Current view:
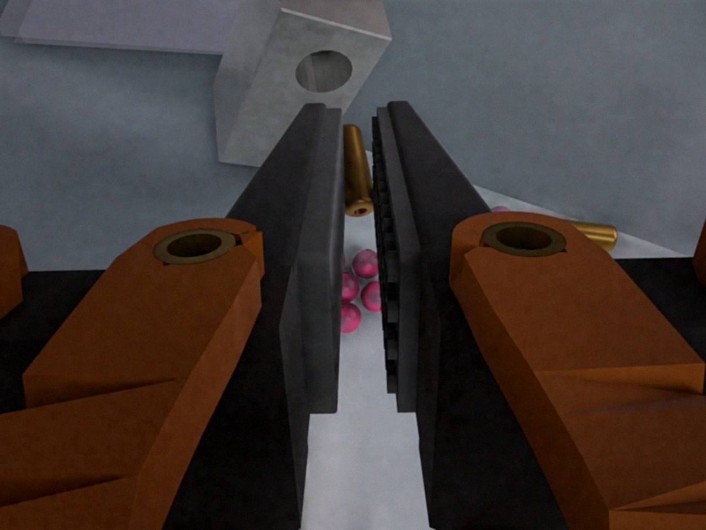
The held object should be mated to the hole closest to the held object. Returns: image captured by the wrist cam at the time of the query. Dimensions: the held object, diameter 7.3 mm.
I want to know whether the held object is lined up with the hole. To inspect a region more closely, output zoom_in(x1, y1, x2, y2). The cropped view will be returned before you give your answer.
zoom_in(180, 0, 460, 280)
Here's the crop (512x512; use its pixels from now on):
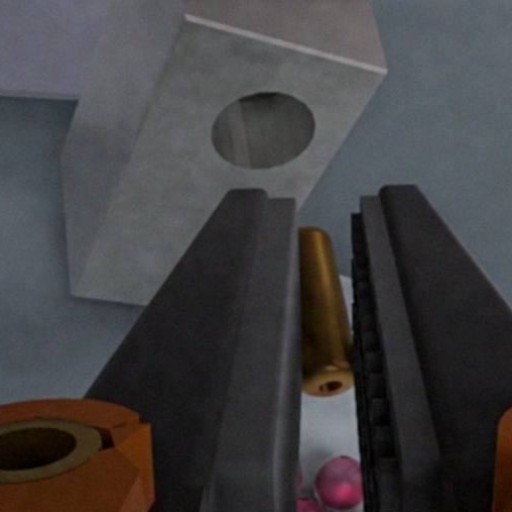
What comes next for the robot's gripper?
Tilt the held object's rear end 4° to the near side, pivoting on its leading end. Move the held object 0.21 cm left and 0.21 cm to the near side. Then guide it straight in.
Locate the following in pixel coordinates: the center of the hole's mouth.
[263, 132]
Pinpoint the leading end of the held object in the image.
[301, 240]
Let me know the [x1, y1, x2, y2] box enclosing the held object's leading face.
[271, 222, 331, 258]
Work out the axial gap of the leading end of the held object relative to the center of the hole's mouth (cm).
1.56
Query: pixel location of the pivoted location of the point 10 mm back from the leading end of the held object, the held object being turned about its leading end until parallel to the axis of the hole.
[314, 310]
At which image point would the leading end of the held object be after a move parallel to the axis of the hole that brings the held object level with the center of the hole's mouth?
[282, 141]
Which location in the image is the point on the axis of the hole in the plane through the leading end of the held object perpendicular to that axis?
[281, 233]
